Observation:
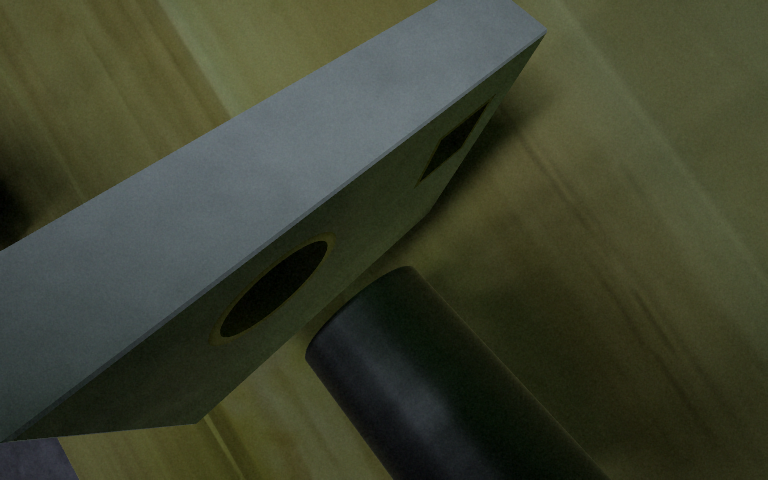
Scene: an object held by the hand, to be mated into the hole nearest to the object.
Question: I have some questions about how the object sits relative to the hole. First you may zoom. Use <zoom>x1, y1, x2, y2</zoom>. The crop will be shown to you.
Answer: <zoom>90, 30, 540, 480</zoom>
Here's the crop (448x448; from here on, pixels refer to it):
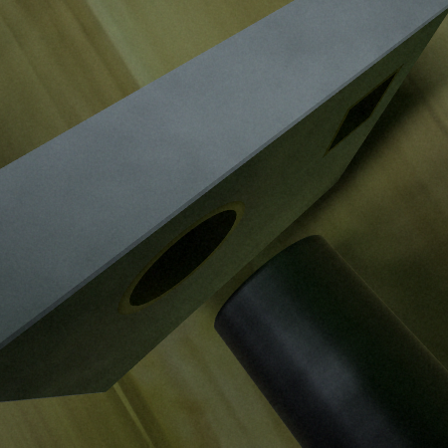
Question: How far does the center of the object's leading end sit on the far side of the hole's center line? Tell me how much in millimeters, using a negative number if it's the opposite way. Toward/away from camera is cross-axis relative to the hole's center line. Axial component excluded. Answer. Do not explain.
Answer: -6
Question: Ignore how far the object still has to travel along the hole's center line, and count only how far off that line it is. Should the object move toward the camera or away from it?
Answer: away
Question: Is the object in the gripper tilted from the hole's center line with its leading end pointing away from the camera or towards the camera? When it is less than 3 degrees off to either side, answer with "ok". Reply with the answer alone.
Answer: away
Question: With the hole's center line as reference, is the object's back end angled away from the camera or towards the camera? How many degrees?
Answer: towards, 9 degrees
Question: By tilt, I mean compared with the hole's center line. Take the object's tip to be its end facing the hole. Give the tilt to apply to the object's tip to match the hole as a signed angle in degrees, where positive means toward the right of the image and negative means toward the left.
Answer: -5°
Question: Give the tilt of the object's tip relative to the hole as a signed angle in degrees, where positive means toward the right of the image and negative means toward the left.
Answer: +5°
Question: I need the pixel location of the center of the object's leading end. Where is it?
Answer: (270, 281)
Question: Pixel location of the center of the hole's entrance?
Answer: (187, 257)
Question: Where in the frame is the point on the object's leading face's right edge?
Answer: (322, 237)
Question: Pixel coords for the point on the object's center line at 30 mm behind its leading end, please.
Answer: (360, 390)
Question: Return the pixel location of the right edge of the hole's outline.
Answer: (236, 212)
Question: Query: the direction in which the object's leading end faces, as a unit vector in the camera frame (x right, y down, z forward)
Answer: [-0.64, -0.70, 0.32]
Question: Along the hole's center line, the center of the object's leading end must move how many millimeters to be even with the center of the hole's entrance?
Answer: 19 mm
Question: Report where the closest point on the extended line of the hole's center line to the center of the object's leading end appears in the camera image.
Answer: (239, 313)
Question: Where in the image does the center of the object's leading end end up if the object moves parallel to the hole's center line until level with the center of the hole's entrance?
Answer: (215, 224)
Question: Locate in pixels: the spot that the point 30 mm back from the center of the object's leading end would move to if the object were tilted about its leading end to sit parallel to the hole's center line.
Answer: (365, 379)
